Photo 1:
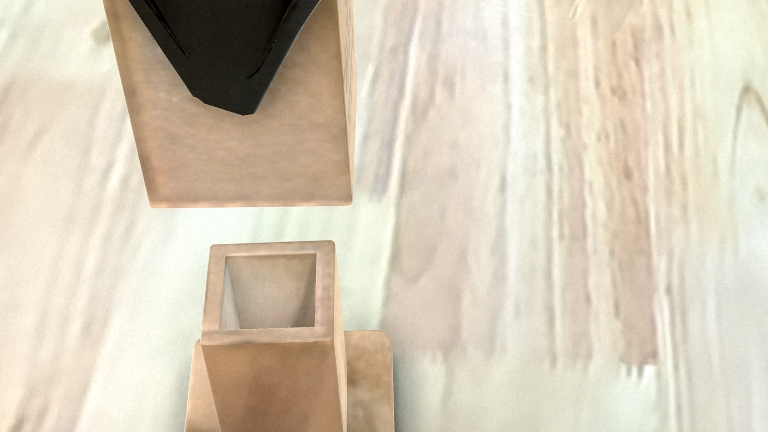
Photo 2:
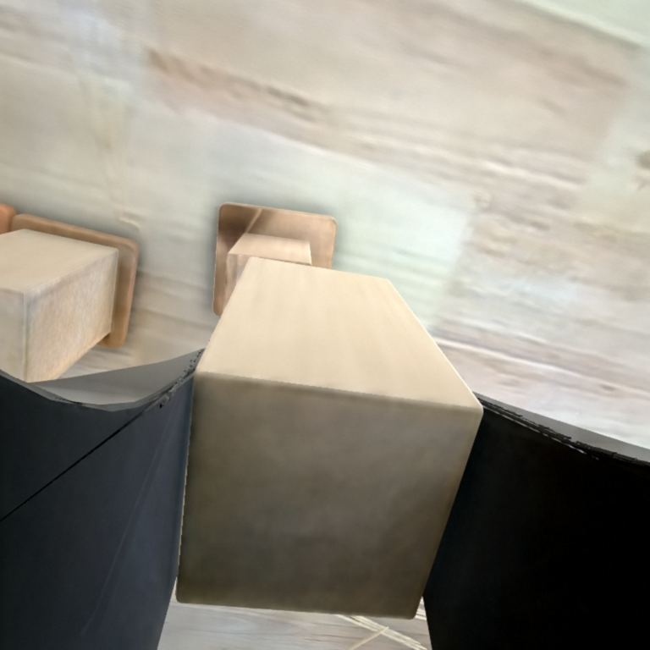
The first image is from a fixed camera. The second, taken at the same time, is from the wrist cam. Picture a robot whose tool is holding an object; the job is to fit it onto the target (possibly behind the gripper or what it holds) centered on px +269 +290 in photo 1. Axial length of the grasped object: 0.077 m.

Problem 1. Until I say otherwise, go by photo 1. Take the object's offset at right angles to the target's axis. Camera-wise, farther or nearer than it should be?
Farther

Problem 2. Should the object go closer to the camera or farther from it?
Closer

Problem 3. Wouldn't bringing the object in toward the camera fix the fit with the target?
Yes

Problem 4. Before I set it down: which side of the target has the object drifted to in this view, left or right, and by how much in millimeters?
Right, 3 millimeters

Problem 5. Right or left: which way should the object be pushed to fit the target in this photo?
It should be pushed to the left.
